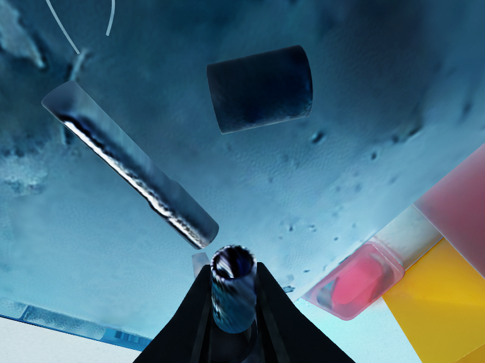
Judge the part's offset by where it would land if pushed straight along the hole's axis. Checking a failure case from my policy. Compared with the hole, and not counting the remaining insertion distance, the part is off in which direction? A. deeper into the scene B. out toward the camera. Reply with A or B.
A

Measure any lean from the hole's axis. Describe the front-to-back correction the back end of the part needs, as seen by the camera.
Leaning away from the camera

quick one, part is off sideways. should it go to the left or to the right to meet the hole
to the left

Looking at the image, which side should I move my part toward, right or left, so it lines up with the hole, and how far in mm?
Left, 5.1 mm

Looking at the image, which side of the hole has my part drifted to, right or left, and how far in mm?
Right, 5.1 mm
